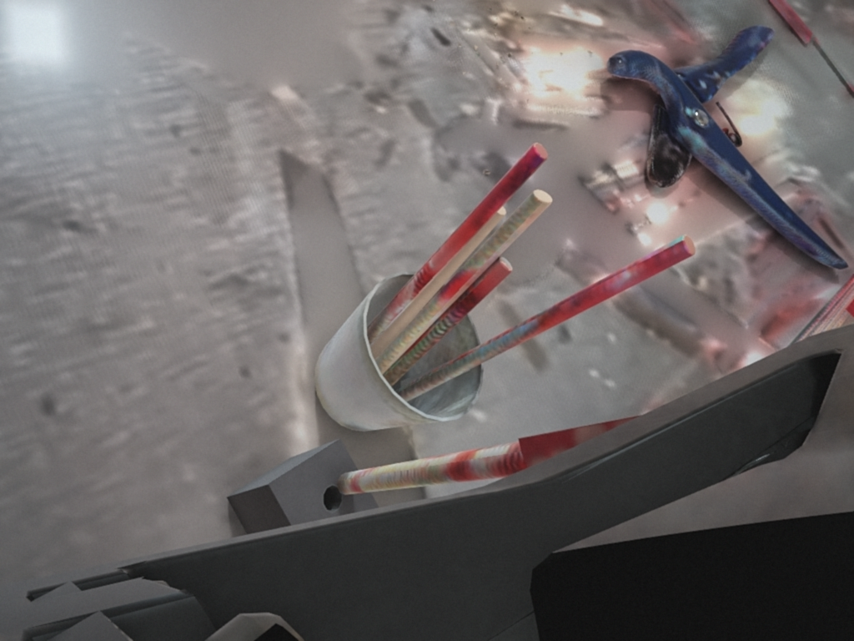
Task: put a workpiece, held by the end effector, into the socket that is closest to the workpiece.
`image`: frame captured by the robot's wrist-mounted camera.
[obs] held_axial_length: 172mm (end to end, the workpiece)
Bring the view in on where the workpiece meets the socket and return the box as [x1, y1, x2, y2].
[320, 420, 420, 520]
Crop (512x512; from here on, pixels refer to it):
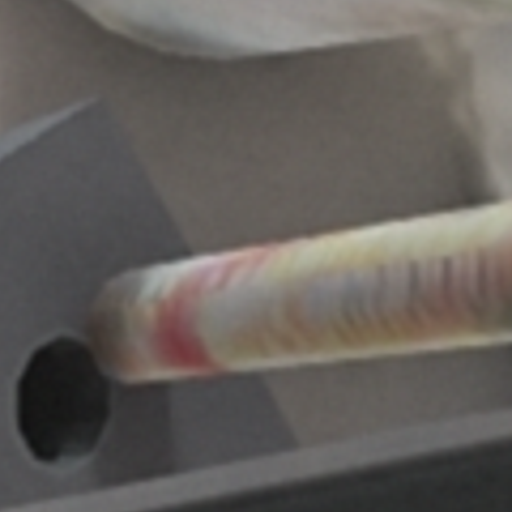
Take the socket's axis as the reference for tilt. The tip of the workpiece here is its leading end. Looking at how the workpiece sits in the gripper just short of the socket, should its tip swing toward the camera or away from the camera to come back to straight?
Its tip should swing 2° toward the camera.
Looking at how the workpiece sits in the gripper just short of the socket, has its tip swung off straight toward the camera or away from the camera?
Its tip has swung 2° away from the camera.
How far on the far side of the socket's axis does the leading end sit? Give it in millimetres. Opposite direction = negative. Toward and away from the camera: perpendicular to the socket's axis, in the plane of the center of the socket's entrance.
3.8
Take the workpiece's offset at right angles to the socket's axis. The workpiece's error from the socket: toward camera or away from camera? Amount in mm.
Away from camera, 3.8 mm.
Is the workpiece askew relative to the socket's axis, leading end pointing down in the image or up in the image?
up
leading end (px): (123, 327)
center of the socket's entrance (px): (62, 401)
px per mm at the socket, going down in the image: 19.8
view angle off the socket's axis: 22°
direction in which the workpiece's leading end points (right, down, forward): [-0.46, 0.26, 0.85]
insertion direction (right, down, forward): [-0.49, 0.29, 0.82]
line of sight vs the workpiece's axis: 21°
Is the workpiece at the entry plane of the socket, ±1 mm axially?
yes
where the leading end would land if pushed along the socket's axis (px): (118, 328)
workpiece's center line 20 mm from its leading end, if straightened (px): (285, 288)
